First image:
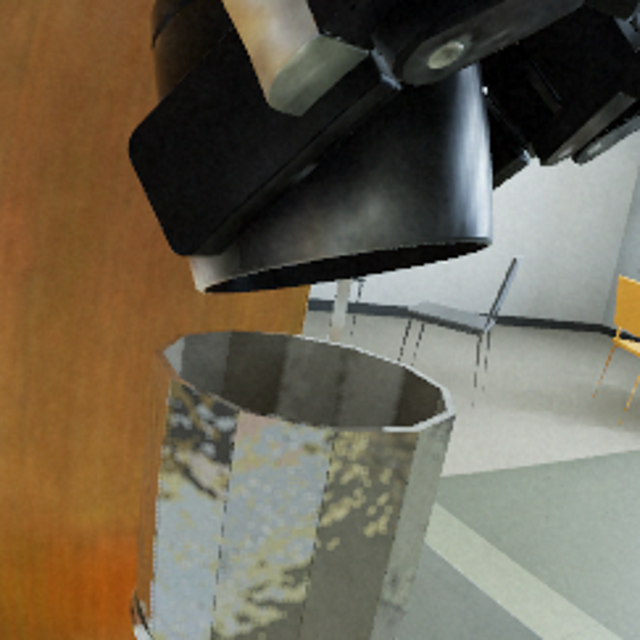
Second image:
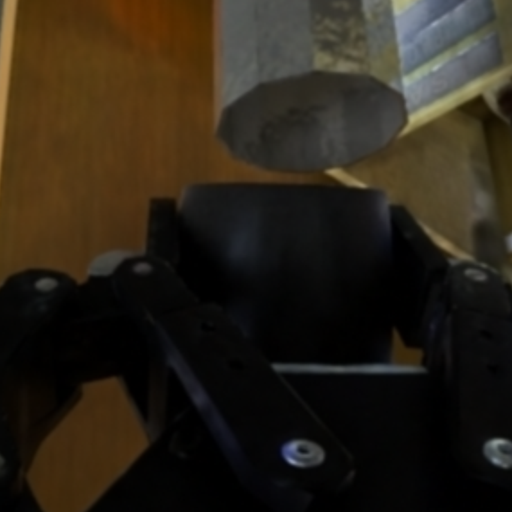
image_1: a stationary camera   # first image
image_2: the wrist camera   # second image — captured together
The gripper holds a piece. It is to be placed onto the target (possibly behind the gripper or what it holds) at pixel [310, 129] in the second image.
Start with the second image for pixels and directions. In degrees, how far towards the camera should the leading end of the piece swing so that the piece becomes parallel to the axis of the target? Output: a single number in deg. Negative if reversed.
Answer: -23
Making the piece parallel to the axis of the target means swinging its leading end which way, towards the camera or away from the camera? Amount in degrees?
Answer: away, 23°
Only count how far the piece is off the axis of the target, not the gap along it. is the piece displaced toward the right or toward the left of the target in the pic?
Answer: toward the left
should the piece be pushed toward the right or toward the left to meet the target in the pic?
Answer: toward the right
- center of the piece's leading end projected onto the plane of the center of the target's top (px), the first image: [328, 362]
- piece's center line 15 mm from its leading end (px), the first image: [332, 185]
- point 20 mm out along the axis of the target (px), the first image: [331, 251]
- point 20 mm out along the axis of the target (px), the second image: [316, 199]
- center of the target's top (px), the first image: [308, 371]
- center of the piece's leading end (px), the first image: [346, 271]
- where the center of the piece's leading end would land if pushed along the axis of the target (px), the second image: [279, 131]
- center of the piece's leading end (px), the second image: [282, 187]
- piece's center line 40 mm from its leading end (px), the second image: [277, 342]
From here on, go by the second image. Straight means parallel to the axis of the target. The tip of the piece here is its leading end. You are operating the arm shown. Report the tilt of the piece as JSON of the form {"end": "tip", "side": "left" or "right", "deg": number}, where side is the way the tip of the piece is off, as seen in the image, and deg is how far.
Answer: {"end": "tip", "side": "right", "deg": 6}
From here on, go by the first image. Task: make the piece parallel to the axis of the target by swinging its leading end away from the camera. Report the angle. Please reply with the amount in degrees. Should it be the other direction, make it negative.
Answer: 13
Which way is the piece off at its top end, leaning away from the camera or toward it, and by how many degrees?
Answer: Away from the camera, 13°
